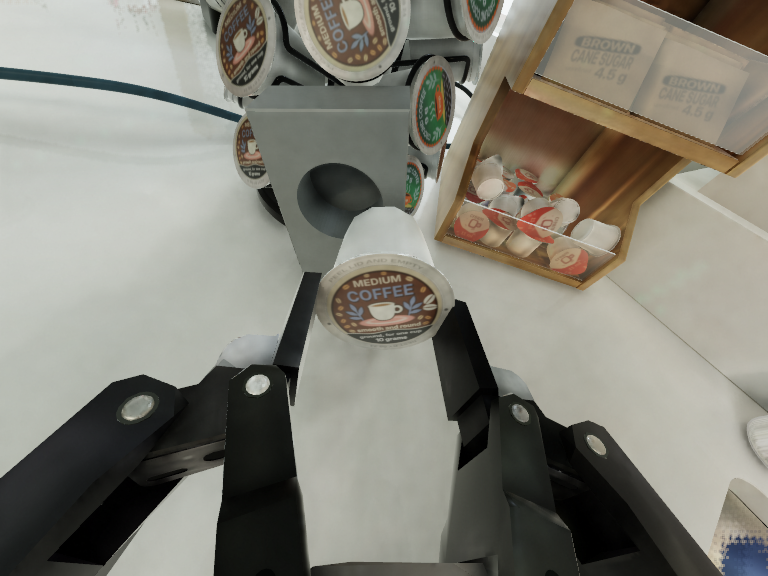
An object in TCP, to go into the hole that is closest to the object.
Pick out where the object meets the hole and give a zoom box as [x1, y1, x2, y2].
[280, 80, 550, 350]
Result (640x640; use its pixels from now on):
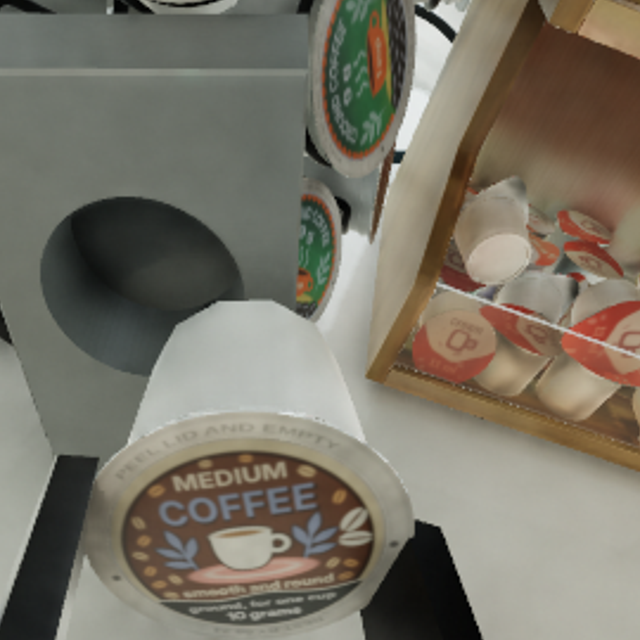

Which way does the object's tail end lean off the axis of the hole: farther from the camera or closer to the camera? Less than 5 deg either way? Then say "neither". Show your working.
If it were straight, the object would be seen about 40° from end-on
It's seen about 33° from end-on
Its tail end leans 40 - 33 = 7° closer to the camera, so its leading end points farther from the camera
=> closer

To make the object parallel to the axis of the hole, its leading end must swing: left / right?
right

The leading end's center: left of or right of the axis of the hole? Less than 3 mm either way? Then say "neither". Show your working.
Leading end at (246,381), hole at (143,297)
Gap along the axis ≈ 19.1 mm
Pushed straight in, it lands at (250,324)
Its miss has a component of 110.4 px right
Scale that way ≈ 4.57 px/mm
Offset = 110.4 / 4.57 = 24.2 mm
=> right

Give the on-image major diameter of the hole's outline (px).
211

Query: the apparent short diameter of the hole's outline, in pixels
172

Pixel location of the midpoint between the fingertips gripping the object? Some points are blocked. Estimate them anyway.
(242,522)

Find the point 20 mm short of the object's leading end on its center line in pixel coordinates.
(246,442)

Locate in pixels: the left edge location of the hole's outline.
(40,276)

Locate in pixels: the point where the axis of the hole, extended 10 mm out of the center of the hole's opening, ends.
(136,325)

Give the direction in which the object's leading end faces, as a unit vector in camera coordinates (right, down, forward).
[0.00, -0.68, 0.73]

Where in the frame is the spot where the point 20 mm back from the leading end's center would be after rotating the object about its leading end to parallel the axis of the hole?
(241,452)

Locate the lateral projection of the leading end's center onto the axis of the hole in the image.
(128,352)
